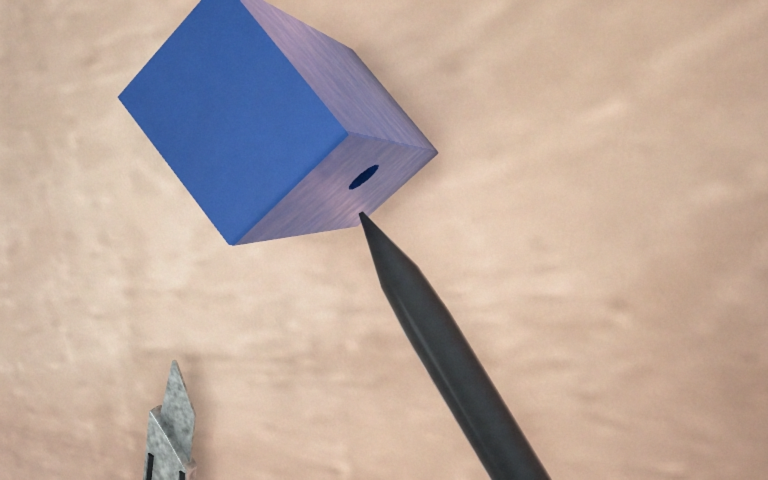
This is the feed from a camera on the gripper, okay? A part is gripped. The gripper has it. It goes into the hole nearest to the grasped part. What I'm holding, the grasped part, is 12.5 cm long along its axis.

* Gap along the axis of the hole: 5.9 mm
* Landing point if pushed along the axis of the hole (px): (341, 188)
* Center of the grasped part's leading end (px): (360, 212)
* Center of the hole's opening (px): (363, 177)
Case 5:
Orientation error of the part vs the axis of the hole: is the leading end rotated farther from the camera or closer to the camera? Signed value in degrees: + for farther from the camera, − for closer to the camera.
1.1
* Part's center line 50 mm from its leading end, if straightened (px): (535, 432)
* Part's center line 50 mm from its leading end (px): (505, 454)
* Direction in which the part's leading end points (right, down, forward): [-0.51, -0.85, 0.16]
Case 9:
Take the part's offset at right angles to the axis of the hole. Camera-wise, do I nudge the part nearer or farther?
farther
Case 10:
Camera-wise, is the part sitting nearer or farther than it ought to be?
nearer
